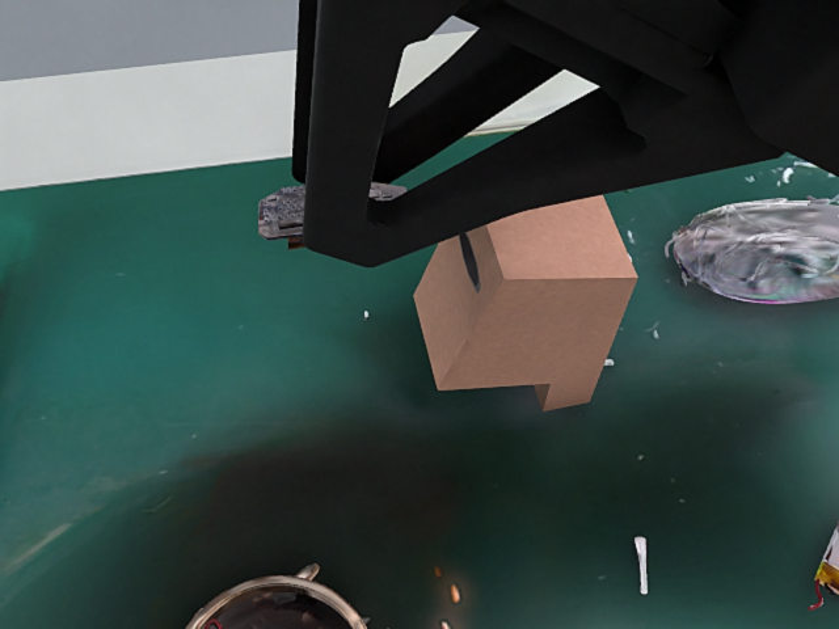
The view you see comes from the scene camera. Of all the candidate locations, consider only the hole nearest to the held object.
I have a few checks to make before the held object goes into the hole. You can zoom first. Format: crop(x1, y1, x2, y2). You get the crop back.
crop(130, 0, 580, 450)
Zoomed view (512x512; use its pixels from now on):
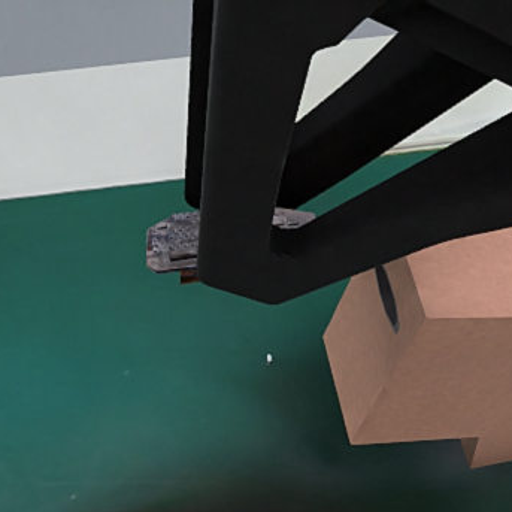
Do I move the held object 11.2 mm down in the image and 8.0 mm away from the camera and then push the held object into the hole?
Not yet. Swing the held object's rear end 9° up in the image and 9° toward the camera, pivoting on its leading end. Then make that move, and guide it straight in.
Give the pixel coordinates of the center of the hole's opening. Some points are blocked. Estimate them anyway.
(385, 290)
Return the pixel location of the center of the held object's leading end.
(317, 224)
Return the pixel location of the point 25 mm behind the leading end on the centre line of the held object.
(165, 246)
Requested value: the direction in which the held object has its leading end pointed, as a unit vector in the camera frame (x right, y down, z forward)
[0.97, -0.16, 0.18]
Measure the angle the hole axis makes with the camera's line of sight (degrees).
66°
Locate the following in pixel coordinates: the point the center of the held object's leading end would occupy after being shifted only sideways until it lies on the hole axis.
(301, 290)
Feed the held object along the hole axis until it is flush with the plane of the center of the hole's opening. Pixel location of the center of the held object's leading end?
(405, 226)
